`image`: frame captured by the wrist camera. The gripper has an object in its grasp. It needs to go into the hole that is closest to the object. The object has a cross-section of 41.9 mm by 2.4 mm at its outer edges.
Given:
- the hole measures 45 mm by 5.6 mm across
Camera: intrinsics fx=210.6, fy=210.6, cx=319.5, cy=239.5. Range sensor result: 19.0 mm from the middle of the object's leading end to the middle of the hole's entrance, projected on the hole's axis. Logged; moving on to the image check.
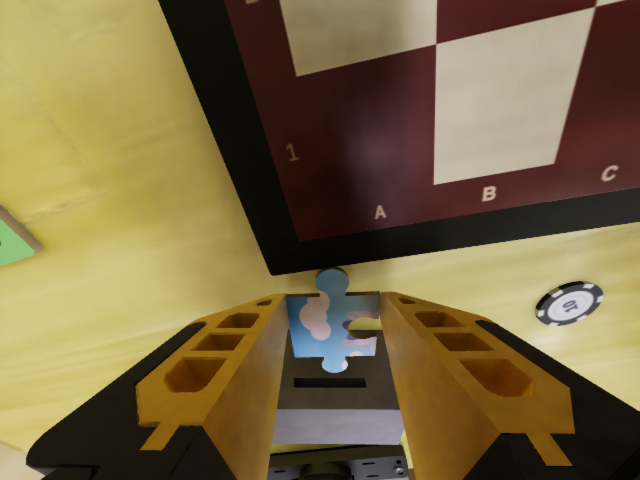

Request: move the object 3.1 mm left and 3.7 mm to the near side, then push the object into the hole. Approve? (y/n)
No. That move goes the wrong way. Tilt the object's rear end 2 degrees right, pivoting on its leading end. Move the object 3.1 mm left and 3.7 mm to the far side. Then guide it straight in.
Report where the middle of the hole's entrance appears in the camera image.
(329, 382)
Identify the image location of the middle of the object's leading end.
(334, 370)
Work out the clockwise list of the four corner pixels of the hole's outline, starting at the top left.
(293, 377), (365, 378), (366, 387), (292, 387)
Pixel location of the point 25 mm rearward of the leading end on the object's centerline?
(333, 340)
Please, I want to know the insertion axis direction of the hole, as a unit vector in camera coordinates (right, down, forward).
[0.01, 0.89, 0.46]
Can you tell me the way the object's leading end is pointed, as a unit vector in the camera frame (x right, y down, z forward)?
[0.05, 0.88, 0.46]
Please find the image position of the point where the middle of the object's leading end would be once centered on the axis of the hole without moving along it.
(329, 363)
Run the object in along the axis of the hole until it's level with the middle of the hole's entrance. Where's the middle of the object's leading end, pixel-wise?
(334, 389)
